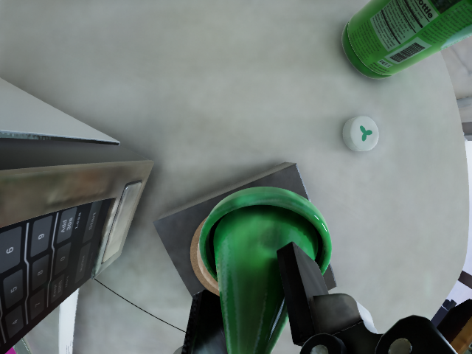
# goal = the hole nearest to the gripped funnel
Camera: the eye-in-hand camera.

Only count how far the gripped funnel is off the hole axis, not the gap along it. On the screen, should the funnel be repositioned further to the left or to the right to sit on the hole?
It should be repositioned further to the left.
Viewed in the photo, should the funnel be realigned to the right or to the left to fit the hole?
Left
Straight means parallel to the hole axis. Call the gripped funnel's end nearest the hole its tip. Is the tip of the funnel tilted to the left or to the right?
The tip is tilted to the right.
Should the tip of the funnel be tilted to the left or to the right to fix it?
The tip should be tilted to the left.
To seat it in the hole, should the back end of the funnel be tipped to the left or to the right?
right
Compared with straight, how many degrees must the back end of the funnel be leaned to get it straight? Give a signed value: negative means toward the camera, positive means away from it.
-12.7°
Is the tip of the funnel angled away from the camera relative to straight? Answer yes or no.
no
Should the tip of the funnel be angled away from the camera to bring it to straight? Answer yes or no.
yes
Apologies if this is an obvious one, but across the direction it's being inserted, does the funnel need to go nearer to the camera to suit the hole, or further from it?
further
